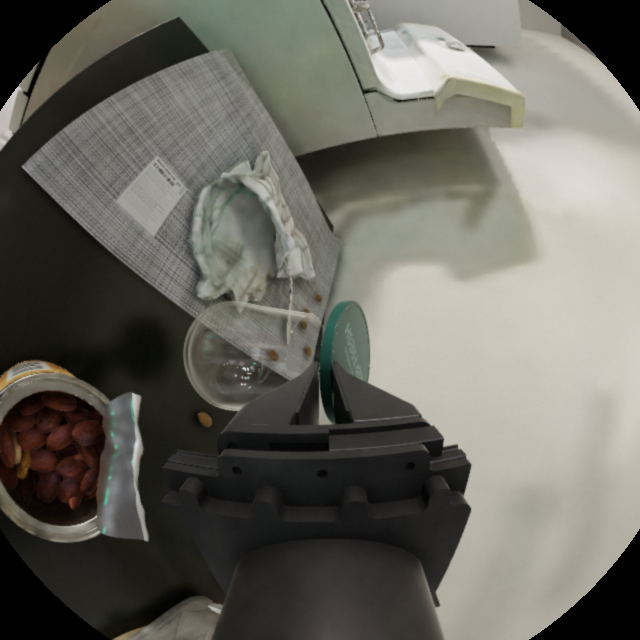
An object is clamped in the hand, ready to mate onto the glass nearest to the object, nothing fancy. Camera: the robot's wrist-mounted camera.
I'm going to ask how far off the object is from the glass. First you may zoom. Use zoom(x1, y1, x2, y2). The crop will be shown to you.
zoom(220, 260, 430, 470)
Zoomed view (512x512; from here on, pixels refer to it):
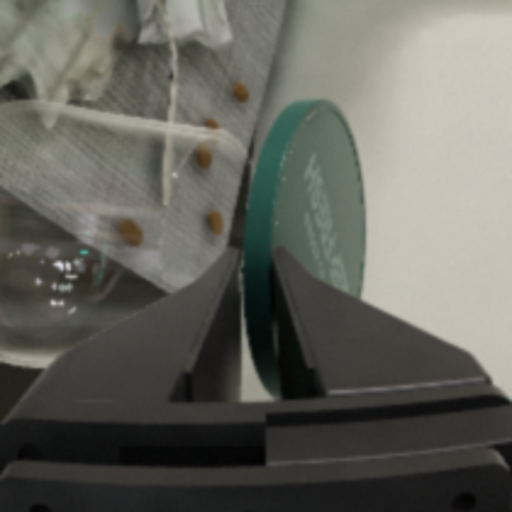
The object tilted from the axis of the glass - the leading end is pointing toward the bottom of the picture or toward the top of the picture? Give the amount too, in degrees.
Up, 1°
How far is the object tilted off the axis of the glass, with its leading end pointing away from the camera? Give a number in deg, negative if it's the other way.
1
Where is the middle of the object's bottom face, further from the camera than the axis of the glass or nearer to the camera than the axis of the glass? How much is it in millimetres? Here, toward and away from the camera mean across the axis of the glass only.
Further, 6 mm
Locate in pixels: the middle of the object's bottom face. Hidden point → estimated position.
(305, 252)
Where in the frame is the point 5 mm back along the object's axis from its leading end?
(322, 253)
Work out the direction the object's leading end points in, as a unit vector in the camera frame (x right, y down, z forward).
[-0.91, 0.01, 0.42]
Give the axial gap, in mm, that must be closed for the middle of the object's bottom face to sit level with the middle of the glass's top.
24 mm
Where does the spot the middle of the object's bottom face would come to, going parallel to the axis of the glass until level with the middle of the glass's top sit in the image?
(230, 249)
